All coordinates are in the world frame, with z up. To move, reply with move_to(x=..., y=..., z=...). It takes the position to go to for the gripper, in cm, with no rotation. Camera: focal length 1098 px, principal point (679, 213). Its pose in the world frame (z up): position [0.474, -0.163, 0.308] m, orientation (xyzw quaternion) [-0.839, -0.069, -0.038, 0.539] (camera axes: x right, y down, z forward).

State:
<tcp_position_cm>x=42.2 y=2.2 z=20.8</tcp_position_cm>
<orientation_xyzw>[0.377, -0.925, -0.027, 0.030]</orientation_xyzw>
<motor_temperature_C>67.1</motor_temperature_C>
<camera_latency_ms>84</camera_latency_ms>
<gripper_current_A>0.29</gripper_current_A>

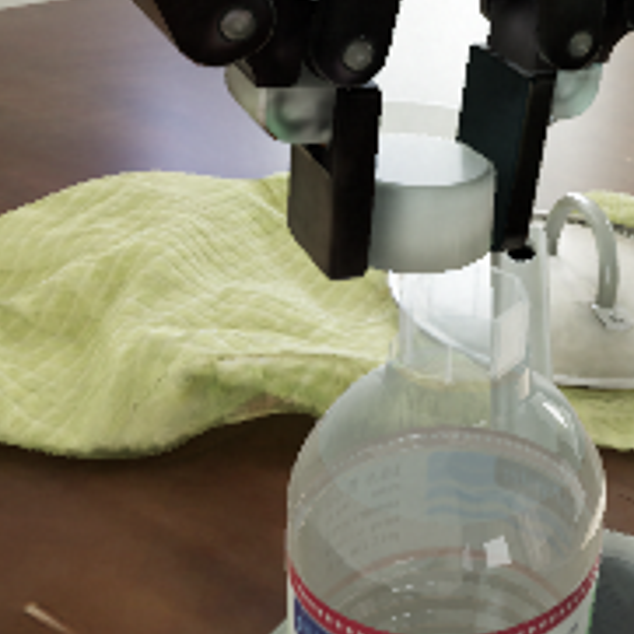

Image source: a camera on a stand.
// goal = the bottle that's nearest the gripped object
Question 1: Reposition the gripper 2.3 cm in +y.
move_to(x=42.2, y=4.5, z=20.8)
